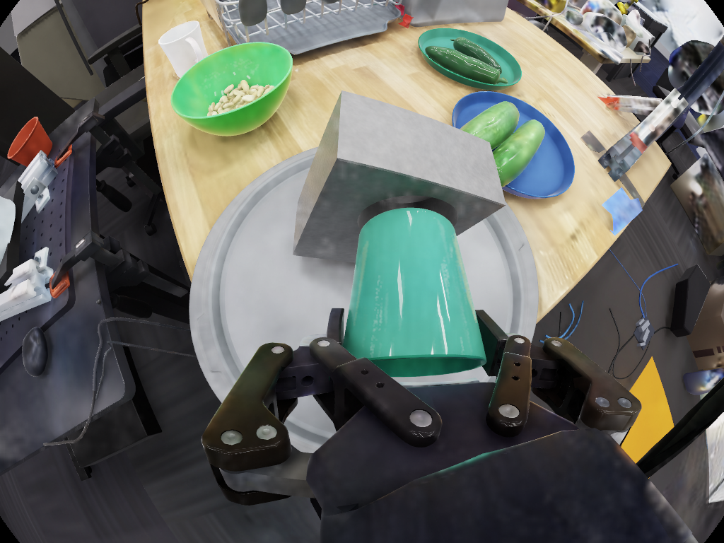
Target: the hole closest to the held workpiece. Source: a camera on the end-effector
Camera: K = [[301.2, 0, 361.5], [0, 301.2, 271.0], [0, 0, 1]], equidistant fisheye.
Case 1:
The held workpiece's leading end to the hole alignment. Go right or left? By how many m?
0.0006 m right
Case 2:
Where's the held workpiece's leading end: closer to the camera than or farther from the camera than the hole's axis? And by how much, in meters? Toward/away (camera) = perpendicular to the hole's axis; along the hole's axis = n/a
0.0074 m closer
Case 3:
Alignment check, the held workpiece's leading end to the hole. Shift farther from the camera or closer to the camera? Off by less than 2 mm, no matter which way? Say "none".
farther
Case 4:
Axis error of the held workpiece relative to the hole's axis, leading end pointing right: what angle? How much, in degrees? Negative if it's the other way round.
0
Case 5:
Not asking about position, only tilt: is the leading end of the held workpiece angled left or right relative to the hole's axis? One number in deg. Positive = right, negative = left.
0
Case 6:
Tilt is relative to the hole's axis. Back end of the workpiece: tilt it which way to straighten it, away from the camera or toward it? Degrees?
Away from the camera, 8°
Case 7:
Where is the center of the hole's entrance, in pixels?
[408, 222]
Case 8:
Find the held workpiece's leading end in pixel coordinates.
[407, 232]
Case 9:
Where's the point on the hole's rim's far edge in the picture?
[409, 241]
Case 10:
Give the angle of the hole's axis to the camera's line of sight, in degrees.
63
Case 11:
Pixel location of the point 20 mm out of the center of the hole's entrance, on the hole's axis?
[409, 250]
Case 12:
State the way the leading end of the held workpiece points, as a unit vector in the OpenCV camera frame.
[0.03, -0.91, 0.42]
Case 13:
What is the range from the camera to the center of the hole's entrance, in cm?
19.7 cm
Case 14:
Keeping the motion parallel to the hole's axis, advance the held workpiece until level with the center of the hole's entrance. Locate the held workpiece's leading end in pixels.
[406, 216]
